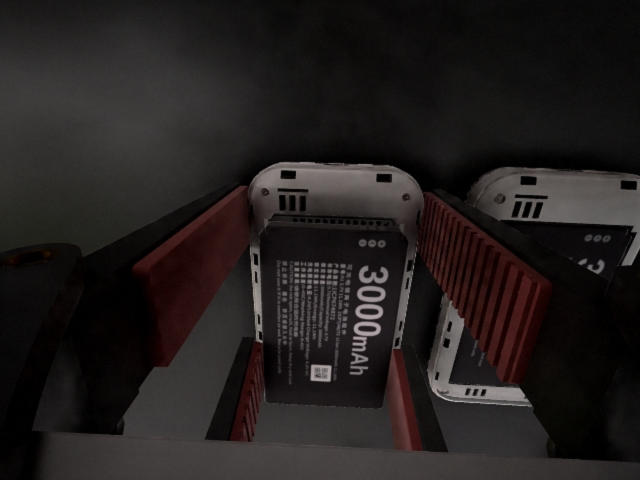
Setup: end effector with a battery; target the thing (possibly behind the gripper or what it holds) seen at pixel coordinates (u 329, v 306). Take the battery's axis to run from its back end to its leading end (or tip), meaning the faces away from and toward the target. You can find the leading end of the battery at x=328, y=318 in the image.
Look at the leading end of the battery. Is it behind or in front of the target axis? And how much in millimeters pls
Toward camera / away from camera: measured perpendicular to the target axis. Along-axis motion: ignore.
0.0 mm

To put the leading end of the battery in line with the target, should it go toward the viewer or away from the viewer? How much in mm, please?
0.0 mm

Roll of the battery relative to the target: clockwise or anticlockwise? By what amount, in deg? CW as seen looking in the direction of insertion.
clockwise, 0.8°

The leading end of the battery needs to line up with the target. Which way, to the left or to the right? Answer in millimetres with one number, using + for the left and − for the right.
-0.4

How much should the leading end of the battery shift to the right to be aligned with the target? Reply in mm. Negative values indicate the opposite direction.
0.4

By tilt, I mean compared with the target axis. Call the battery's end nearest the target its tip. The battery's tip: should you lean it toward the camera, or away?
toward

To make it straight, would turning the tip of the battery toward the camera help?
Yes
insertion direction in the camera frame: [0.04, -0.41, 0.91]
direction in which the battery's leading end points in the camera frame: [0.03, -0.37, 0.93]

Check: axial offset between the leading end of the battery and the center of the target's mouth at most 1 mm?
no
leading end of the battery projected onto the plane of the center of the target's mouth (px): x=328, y=306
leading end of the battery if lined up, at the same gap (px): x=329, y=318
